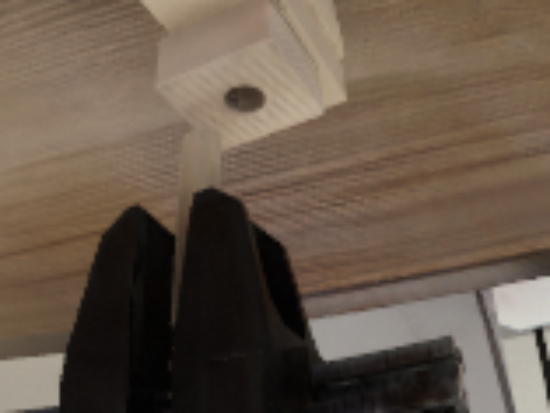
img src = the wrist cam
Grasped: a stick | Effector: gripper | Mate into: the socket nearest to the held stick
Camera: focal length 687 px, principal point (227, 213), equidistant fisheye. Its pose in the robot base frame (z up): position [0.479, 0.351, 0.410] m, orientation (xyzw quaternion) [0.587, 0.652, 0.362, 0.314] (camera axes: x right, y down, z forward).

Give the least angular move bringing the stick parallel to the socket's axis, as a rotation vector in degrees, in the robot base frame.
[-1, 0, 0]
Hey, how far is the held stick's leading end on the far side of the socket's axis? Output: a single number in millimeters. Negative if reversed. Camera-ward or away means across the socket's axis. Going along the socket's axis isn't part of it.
6.9
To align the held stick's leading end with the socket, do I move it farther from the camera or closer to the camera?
closer
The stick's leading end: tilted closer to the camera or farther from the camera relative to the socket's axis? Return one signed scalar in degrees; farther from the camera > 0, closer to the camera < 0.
0
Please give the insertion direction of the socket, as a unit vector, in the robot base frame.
[0.00, 0.00, -1.00]
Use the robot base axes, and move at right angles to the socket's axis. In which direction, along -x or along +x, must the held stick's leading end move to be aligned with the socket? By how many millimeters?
8.1 mm -x
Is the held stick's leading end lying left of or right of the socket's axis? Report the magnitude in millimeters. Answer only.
10.3 mm left
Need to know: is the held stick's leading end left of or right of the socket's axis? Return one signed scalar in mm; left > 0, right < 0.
10.3
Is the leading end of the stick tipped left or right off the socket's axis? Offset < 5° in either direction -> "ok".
ok
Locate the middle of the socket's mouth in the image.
(244, 100)
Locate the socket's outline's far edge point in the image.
(244, 114)
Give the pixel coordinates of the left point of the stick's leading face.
(181, 140)
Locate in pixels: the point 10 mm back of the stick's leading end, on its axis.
(199, 175)
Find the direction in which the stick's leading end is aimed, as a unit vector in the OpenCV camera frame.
[0.01, -0.84, 0.55]
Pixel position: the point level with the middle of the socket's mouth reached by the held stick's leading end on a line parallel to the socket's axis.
(201, 120)
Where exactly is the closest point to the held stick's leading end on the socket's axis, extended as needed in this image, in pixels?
(245, 121)
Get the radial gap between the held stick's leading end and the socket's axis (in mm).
12.4
